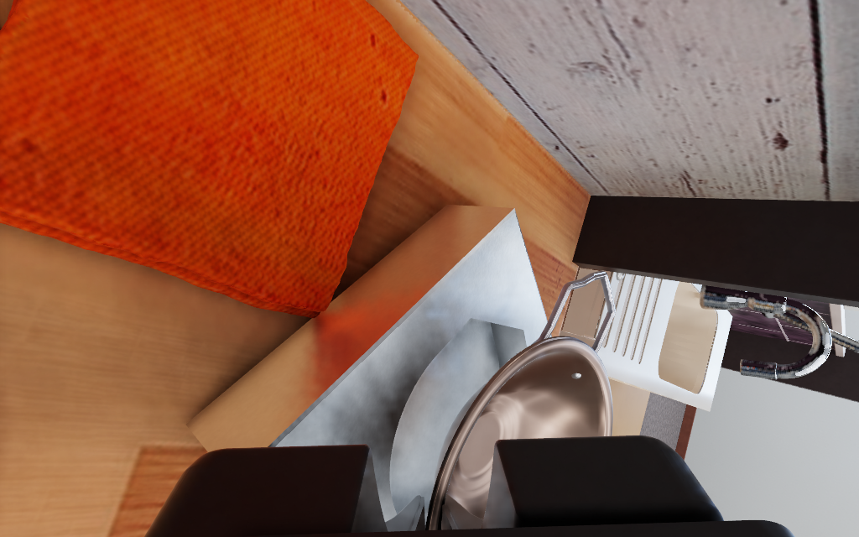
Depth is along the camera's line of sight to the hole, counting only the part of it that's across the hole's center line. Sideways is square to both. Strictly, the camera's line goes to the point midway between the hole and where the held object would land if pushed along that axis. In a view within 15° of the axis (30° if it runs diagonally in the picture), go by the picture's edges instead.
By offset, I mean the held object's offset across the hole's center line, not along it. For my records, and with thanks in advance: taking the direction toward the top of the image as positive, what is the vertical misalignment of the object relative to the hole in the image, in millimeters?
-4.2 mm
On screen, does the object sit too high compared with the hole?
No
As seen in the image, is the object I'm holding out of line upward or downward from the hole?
downward
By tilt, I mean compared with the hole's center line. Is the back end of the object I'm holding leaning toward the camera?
Yes.
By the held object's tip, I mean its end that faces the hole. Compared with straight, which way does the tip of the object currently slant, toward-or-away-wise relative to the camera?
Away from the camera
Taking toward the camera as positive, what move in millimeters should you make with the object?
3.6 mm
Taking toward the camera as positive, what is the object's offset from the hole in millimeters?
-3.6 mm
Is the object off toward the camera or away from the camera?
away from the camera
